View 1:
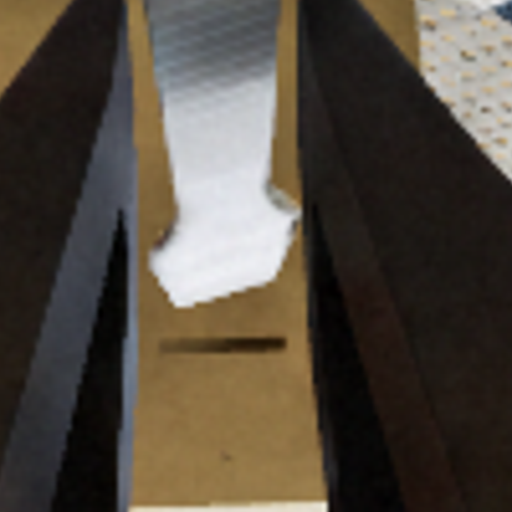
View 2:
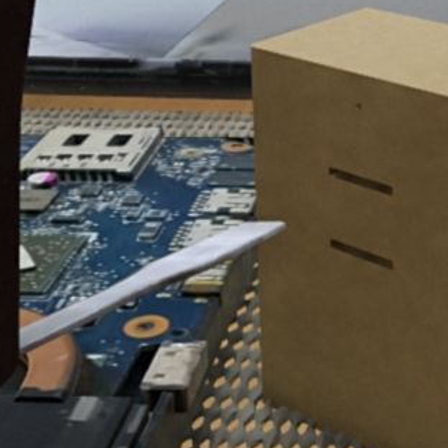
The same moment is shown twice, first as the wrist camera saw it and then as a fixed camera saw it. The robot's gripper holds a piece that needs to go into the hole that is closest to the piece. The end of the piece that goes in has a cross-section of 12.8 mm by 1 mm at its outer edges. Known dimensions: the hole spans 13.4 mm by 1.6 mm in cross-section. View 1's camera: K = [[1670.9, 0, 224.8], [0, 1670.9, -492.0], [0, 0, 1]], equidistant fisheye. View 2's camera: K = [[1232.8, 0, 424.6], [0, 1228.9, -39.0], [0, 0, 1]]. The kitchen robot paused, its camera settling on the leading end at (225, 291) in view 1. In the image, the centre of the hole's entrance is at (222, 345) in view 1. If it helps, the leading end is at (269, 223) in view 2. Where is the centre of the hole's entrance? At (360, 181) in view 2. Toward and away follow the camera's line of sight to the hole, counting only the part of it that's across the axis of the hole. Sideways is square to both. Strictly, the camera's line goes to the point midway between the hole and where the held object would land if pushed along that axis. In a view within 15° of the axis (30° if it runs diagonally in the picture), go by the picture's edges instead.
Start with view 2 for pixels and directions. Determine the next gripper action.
Roll the piece 18 degrees clockwise, as seen from its tail end. Move the piece 1 mm toward the camera. Then push it straight in.

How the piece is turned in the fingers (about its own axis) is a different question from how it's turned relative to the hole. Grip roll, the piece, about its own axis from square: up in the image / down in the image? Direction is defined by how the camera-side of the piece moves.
Up

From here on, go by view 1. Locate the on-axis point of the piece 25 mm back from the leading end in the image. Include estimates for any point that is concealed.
(221, 205)

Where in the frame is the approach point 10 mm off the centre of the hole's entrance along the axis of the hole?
(221, 320)

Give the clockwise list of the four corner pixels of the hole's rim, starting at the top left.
(159, 340), (285, 336), (285, 350), (159, 354)

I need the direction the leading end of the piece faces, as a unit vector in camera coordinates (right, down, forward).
[0.02, 0.69, 0.72]

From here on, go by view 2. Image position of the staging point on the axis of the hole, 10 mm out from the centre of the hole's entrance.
(317, 201)

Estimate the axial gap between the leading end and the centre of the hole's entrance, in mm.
20

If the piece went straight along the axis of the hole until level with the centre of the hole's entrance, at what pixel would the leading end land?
(357, 180)

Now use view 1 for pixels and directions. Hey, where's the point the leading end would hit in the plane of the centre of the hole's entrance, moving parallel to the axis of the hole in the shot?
(227, 344)

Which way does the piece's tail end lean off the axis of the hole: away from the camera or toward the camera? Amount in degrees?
0 degrees
